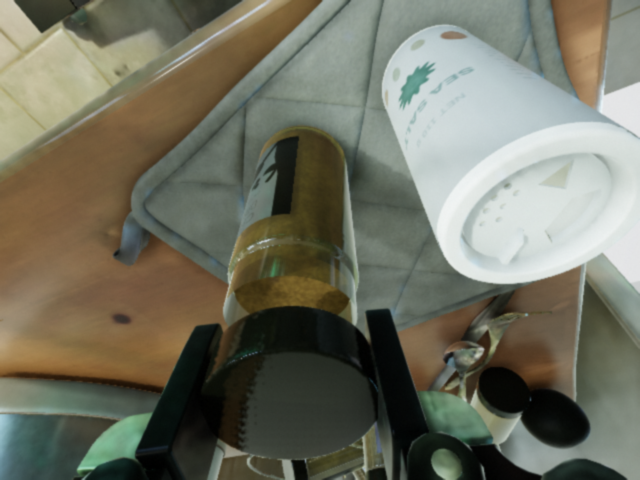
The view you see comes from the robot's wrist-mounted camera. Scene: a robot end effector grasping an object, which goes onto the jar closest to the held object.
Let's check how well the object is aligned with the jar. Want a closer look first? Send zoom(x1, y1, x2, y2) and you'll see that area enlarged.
zoom(120, 180, 400, 460)
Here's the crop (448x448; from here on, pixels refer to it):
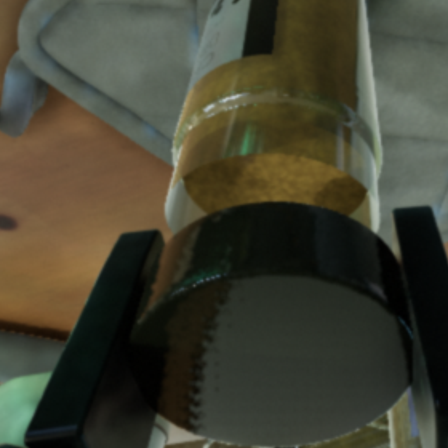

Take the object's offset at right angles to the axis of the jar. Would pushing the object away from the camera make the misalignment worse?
Yes

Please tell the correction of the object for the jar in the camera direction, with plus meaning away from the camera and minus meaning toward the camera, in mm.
-3 mm

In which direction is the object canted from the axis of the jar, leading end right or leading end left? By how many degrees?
left, 1°

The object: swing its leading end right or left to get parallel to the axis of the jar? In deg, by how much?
right, 1°

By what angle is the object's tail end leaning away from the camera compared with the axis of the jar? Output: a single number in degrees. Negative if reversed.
-14

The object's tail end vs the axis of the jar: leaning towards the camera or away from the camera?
towards

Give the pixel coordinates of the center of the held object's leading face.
(277, 297)

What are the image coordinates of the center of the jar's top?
(276, 184)

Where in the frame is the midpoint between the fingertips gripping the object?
(282, 258)

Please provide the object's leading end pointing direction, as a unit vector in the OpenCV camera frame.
[-0.04, -0.50, 0.87]

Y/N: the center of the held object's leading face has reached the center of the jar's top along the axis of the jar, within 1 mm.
no

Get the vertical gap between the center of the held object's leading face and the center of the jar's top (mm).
22 mm

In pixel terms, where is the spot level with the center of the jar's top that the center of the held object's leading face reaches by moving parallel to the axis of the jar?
(283, 193)
